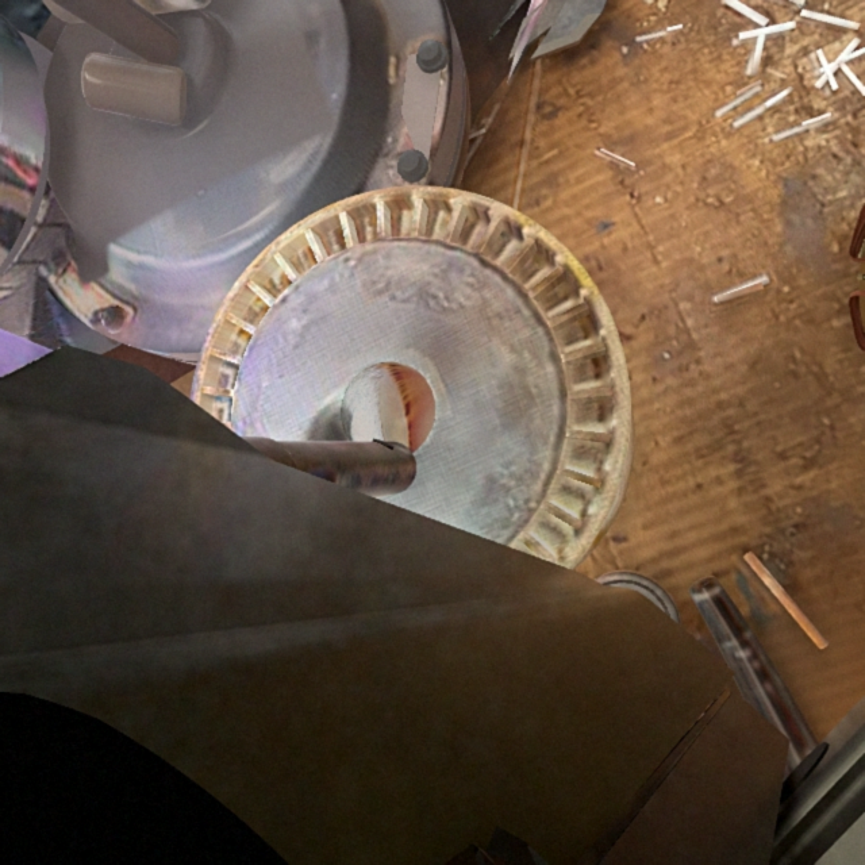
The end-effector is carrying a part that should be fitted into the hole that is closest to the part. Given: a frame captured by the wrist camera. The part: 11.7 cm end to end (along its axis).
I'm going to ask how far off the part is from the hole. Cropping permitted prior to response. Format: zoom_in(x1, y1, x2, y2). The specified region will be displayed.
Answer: zoom_in(130, 320, 540, 730)
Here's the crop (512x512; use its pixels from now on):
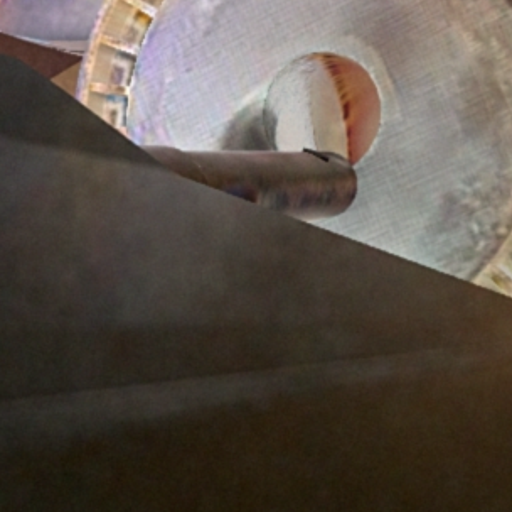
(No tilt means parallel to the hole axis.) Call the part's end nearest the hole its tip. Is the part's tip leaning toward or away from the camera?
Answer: It's leaning away from the camera.
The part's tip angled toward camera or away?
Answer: away
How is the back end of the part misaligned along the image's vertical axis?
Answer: Tilted down
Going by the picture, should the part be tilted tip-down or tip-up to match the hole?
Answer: tip-down
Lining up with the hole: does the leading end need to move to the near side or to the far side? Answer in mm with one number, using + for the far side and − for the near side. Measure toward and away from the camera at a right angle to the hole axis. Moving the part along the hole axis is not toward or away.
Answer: 6.5
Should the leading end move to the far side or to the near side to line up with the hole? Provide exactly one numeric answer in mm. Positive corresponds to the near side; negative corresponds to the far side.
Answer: -6.5
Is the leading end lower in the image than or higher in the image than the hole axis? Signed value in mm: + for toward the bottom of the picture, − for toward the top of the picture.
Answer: 14.3
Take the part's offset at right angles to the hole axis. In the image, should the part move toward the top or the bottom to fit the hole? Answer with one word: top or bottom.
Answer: top
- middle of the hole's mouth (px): (320, 113)
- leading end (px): (326, 184)
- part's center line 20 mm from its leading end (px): (291, 187)
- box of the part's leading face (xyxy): [296, 151, 358, 217]
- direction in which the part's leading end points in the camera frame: [0.28, 0.01, 0.96]
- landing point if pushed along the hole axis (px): (331, 184)
